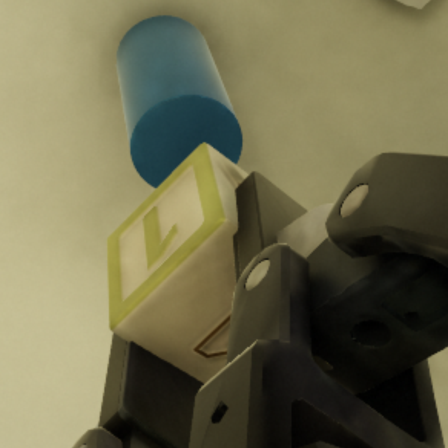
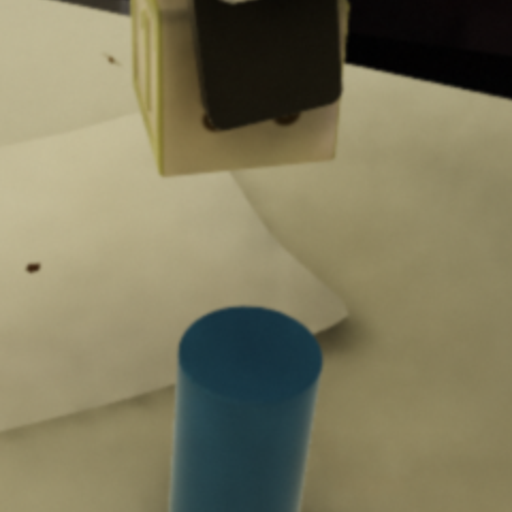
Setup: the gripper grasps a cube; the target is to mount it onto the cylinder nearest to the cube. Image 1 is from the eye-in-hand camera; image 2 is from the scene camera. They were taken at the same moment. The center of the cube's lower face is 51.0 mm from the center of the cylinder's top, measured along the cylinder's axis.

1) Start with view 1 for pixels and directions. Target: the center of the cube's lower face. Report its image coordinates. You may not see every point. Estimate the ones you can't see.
(209, 230)
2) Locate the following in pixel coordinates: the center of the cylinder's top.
(187, 147)
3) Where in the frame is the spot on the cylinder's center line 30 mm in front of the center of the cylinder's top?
(204, 208)
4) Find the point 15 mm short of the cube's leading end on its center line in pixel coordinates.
(219, 272)
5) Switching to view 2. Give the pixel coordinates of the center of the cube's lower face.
(230, 124)
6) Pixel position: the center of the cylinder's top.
(250, 351)
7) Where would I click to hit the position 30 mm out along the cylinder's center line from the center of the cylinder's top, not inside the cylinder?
(263, 231)
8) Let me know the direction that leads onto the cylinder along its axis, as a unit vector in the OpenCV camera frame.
[-0.10, 0.81, 0.58]
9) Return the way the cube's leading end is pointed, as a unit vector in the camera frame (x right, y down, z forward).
[-0.08, 0.80, 0.60]
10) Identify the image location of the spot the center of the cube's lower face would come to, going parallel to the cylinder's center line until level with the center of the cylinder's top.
(213, 340)
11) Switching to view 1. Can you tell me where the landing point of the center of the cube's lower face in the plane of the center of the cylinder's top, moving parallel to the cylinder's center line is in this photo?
(179, 120)
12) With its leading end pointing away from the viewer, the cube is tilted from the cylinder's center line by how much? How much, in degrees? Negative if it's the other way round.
1
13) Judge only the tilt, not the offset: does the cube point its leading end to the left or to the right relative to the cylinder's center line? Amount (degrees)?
Right, 1°
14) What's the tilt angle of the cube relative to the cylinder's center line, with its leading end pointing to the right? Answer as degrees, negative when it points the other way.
1
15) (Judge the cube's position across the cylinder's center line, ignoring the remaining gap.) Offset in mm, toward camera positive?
8 mm
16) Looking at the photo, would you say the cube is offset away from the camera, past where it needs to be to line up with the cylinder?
No
